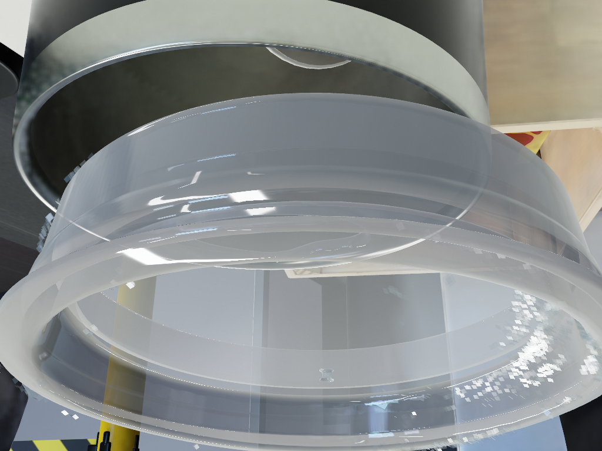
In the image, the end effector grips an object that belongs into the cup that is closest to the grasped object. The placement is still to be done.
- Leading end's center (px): (310, 264)
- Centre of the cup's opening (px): (257, 194)
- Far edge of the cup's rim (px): (262, 267)
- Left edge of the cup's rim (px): (37, 189)
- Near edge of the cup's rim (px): (247, 47)
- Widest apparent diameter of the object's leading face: 517 px
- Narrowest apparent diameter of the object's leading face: 257 px
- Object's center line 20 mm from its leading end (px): (310, 402)
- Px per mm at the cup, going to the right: 5.8
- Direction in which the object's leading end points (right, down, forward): [0.01, -0.85, 0.53]
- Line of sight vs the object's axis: 62°
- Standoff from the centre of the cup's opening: 16.8 mm
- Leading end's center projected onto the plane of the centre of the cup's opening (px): (310, 163)
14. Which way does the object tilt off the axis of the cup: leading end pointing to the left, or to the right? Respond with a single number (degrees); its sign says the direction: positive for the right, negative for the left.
1
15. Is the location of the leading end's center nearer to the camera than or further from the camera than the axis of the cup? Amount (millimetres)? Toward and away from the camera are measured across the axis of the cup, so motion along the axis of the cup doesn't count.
Nearer, 10.9 mm
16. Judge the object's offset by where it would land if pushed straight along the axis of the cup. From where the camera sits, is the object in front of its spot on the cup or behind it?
in front
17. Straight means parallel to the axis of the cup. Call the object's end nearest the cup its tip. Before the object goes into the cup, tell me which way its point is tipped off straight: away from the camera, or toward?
Away
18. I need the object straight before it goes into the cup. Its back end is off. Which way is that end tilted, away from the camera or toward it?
Toward the camera.
